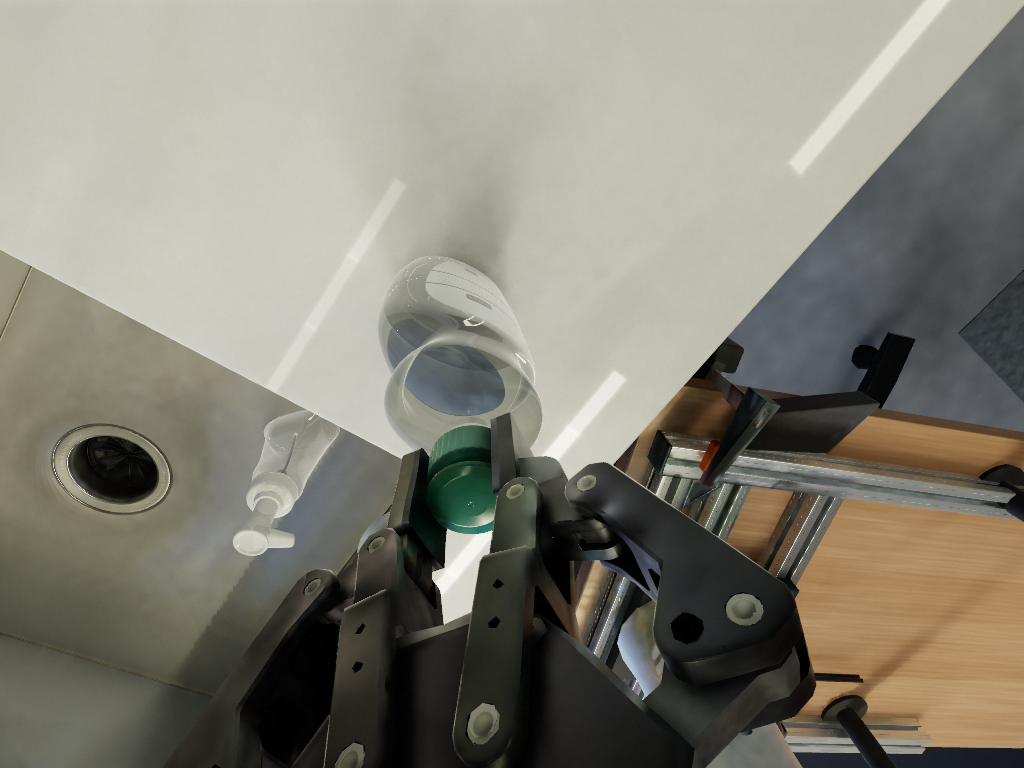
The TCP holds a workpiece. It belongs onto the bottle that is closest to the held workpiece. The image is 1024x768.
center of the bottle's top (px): (469, 444)
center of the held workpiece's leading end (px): (472, 461)
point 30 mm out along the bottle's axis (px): (474, 493)
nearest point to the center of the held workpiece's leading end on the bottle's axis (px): (471, 466)
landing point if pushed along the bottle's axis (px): (470, 439)
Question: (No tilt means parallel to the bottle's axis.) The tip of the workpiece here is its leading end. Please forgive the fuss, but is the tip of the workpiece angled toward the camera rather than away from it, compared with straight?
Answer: Yes
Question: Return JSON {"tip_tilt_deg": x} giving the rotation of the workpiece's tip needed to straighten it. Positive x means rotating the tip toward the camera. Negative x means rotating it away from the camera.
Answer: {"tip_tilt_deg": -3}
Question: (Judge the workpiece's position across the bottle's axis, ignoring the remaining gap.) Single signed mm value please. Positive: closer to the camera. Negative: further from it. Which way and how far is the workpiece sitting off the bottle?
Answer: 2.0
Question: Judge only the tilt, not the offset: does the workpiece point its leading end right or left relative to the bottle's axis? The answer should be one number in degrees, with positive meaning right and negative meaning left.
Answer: 5
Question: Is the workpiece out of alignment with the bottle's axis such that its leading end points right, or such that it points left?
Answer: right
